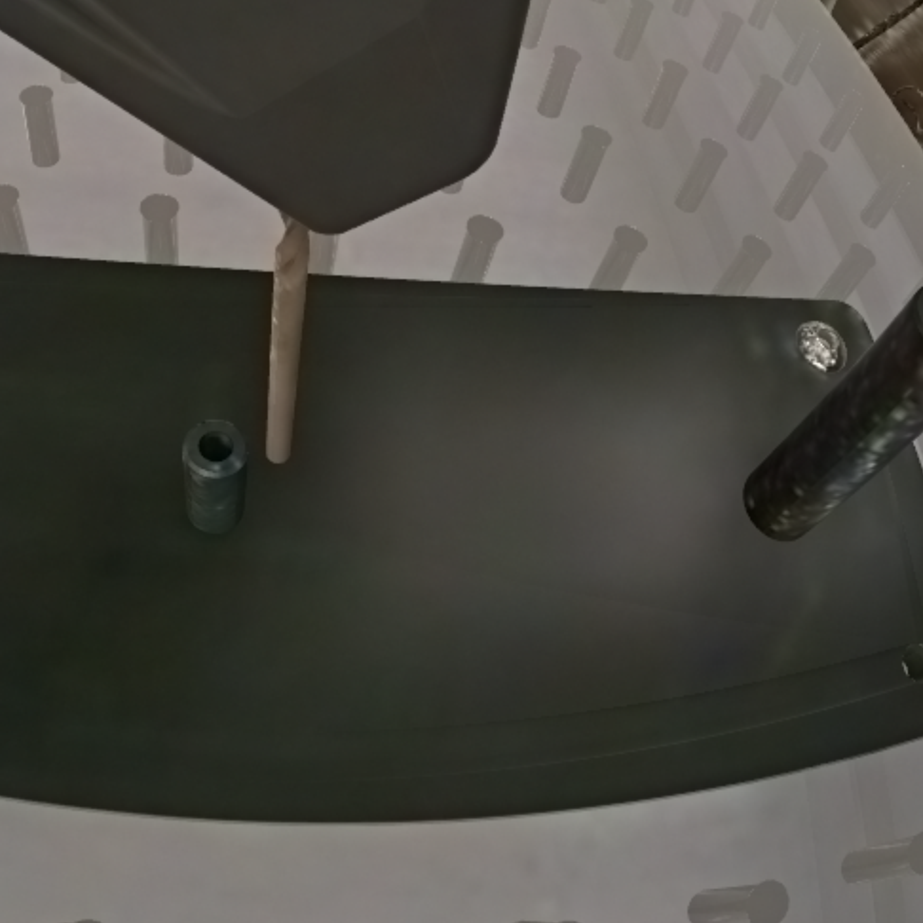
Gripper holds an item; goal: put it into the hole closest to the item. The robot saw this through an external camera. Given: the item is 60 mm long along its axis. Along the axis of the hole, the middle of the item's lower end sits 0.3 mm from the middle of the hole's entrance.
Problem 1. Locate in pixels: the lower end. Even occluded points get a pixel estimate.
[278, 453]

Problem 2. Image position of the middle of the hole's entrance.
[215, 446]

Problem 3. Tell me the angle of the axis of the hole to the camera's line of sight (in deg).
28°

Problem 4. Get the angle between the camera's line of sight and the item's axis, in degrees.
26°

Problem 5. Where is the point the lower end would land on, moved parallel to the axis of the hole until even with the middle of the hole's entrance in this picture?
[277, 455]

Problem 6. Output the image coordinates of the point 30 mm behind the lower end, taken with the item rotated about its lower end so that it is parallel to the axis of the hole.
[306, 249]

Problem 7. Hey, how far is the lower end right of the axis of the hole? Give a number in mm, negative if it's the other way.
6.0

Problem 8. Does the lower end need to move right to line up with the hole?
No

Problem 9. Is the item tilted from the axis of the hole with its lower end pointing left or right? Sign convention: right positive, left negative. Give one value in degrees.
2

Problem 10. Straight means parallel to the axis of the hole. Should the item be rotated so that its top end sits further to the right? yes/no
yes

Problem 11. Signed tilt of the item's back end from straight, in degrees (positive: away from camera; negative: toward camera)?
-2°

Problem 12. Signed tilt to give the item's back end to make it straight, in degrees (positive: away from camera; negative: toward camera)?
+2°

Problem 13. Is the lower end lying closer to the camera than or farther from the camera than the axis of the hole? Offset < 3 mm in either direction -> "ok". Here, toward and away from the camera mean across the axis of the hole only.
ok
